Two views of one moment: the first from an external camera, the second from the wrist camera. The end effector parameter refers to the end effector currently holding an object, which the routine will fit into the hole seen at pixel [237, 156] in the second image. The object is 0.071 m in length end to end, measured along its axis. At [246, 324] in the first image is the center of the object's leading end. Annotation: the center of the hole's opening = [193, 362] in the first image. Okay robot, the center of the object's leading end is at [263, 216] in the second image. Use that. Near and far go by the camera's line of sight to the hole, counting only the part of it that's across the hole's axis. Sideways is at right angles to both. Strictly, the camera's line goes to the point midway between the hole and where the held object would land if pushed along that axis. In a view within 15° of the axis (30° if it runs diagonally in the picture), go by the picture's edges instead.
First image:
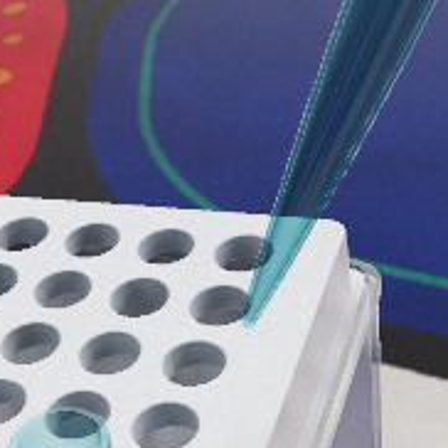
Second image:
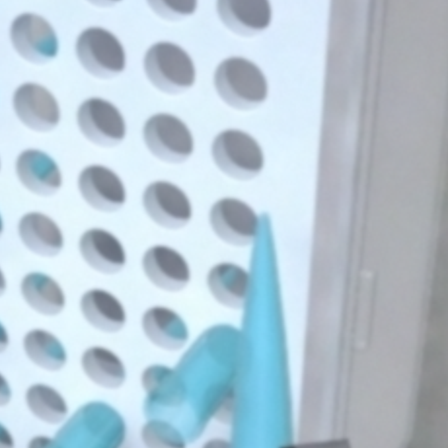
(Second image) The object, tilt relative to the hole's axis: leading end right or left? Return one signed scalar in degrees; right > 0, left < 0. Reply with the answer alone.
-21
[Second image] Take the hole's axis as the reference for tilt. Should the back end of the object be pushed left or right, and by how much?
Left, 21°
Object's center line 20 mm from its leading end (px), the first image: [302, 196]
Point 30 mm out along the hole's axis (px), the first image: [154, 143]
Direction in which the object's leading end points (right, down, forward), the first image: [-0.19, 0.62, 0.76]
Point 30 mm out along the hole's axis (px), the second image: [136, 255]
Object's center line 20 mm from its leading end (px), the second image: [263, 306]
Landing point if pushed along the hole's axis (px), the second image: [290, 187]
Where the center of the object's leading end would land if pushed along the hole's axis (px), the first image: [255, 386]
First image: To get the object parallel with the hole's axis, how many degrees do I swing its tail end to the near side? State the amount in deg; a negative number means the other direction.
-13
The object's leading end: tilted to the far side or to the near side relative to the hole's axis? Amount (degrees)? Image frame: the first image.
Far side, 13°
